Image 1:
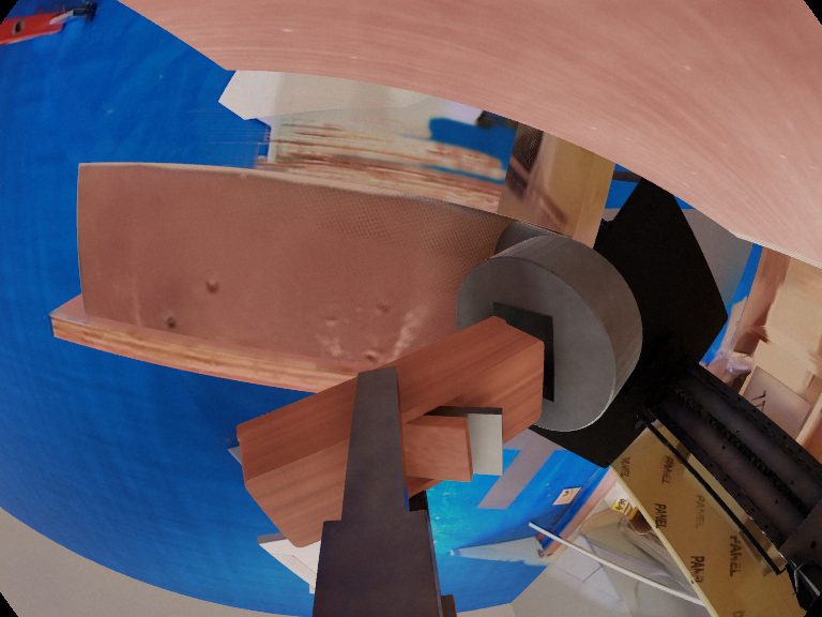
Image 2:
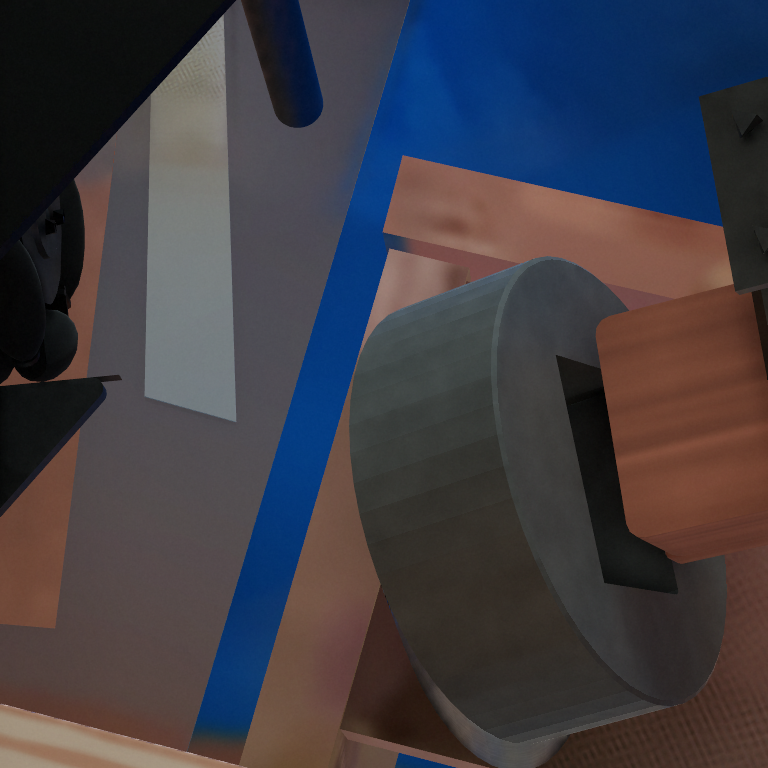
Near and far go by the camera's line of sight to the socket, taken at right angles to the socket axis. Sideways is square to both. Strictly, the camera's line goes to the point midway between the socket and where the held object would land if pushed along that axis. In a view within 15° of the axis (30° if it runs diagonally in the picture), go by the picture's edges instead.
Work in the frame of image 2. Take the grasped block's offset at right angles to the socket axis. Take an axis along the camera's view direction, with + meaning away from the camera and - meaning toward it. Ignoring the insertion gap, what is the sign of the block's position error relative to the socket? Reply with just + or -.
+

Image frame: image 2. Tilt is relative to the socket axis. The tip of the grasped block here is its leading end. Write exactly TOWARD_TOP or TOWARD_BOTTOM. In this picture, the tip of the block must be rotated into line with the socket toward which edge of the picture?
TOWARD_BOTTOM

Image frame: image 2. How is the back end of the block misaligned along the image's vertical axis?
Tilted down

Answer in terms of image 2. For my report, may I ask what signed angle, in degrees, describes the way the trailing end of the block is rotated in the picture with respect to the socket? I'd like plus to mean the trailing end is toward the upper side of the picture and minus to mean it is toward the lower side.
-5°

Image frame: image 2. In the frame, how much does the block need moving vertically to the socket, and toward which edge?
4.4 mm, toward the bottom edge

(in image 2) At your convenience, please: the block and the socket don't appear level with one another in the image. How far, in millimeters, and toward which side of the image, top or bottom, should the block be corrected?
Toward the bottom, 4.4 mm

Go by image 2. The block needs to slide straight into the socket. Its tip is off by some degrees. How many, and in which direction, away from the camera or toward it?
8 degrees, toward the camera.

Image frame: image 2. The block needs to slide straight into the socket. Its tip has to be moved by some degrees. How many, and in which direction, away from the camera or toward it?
8 degrees, away from the camera.
